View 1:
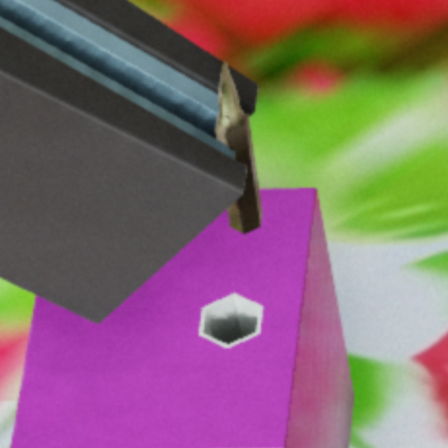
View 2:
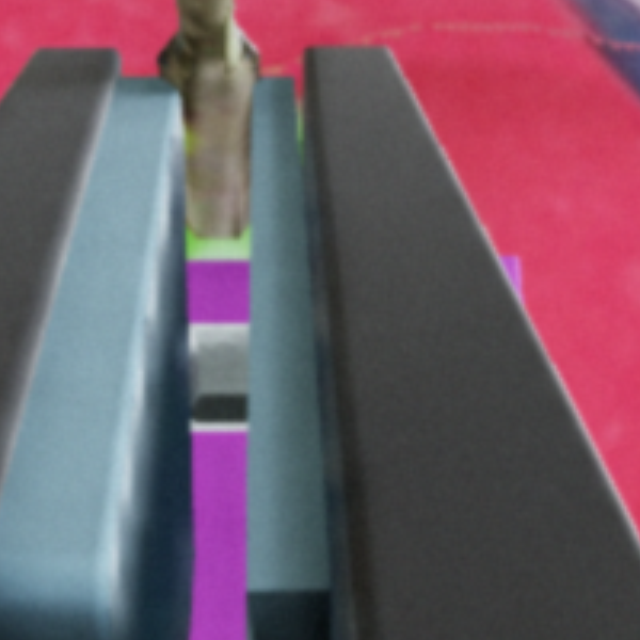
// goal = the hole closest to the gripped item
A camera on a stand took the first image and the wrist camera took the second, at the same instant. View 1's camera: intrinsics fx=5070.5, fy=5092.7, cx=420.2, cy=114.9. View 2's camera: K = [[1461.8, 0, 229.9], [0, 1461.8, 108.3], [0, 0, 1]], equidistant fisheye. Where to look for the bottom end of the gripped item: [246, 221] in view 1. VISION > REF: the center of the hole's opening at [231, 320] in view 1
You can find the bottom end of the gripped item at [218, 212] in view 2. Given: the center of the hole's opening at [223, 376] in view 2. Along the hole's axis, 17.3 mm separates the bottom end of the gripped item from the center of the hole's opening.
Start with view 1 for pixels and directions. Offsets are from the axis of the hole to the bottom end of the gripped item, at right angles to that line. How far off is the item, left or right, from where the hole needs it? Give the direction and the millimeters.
4.1 mm right

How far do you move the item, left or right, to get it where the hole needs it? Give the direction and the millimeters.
4.1 mm left

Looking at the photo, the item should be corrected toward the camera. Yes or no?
No

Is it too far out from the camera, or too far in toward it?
Too far in toward the camera, 0.9 mm.

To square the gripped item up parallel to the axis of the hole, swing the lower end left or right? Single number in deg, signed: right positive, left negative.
+1.9
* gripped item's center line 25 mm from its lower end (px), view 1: [224, 70]
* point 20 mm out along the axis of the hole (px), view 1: [207, 207]
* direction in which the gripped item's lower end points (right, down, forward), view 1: [0.08, 0.70, 0.71]
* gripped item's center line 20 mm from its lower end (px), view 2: [206, 15]
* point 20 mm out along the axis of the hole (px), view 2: [220, 264]
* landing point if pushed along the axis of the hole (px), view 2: [221, 315]
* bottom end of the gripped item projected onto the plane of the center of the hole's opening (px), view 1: [266, 319]
